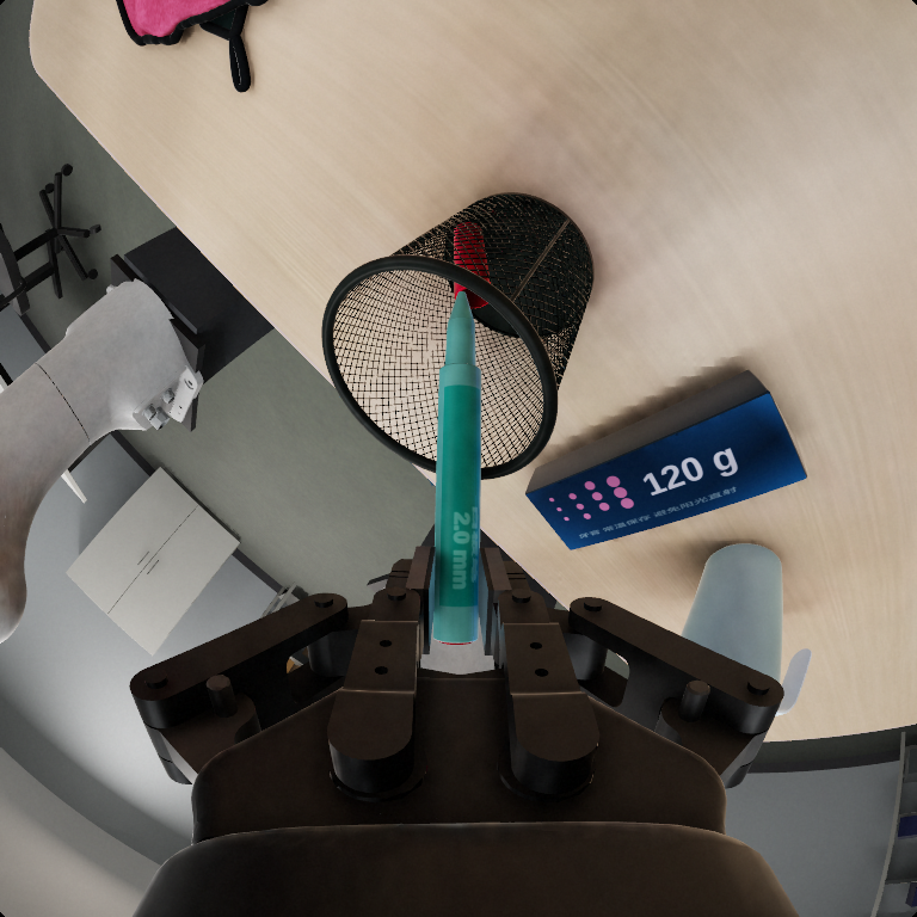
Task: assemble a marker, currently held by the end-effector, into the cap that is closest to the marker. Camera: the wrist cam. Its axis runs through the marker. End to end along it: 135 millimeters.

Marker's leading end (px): (461,292)
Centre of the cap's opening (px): (473,297)
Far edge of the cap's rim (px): (473,307)
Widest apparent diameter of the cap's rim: 32 px
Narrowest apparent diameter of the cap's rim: 20 px
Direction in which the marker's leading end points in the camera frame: [0.02, -0.98, 0.19]
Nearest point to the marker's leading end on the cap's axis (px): (474,306)
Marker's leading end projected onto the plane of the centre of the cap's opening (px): (461,283)
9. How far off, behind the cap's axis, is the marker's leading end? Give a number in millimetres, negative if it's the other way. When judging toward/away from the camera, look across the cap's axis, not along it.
-9.9
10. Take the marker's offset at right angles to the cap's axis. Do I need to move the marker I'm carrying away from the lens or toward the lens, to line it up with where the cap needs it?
I need to move it away from the lens.
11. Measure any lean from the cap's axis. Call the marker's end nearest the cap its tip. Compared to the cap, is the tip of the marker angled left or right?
Right.
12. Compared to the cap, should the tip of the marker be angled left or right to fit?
Left.
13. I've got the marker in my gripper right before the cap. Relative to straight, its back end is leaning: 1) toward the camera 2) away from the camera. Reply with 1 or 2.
2
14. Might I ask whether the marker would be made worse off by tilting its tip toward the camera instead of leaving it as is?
Yes
